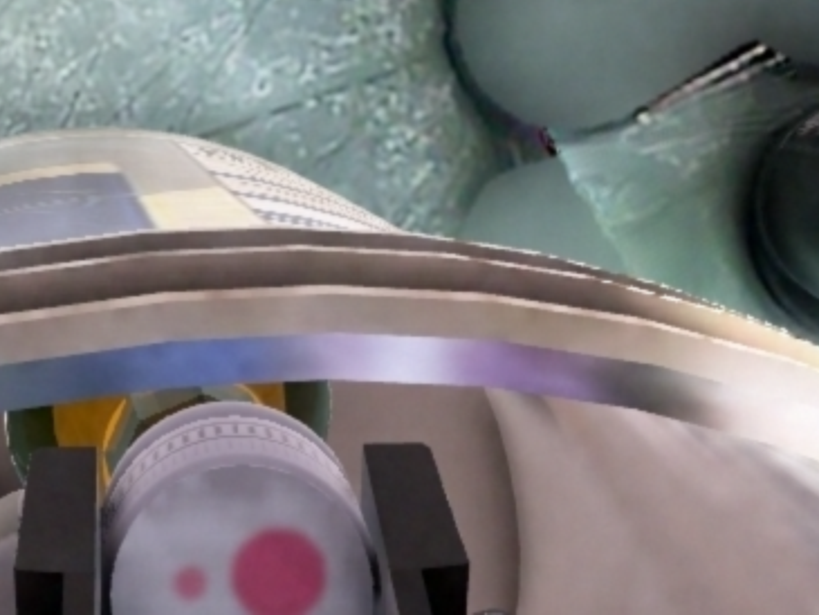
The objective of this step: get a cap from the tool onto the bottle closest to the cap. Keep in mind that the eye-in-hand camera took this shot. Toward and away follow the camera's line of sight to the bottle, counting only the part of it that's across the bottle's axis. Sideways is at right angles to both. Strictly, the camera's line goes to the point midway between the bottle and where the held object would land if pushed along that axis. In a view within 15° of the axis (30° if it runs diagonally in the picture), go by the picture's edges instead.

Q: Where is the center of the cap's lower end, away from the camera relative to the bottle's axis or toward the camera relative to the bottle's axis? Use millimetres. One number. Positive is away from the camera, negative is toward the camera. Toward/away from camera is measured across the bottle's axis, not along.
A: -4.6
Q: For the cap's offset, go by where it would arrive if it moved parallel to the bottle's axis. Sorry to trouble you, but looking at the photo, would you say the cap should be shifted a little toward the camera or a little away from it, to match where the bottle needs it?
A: away
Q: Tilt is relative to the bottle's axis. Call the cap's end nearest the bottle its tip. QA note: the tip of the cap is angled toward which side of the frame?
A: Right
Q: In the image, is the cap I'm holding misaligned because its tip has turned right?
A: Yes
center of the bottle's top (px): (202, 485)
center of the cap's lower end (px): (229, 530)
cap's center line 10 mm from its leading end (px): (235, 563)
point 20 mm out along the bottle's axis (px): (226, 538)
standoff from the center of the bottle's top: 30.3 mm
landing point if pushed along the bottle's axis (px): (192, 451)
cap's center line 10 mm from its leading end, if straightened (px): (244, 562)
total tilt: 5 deg
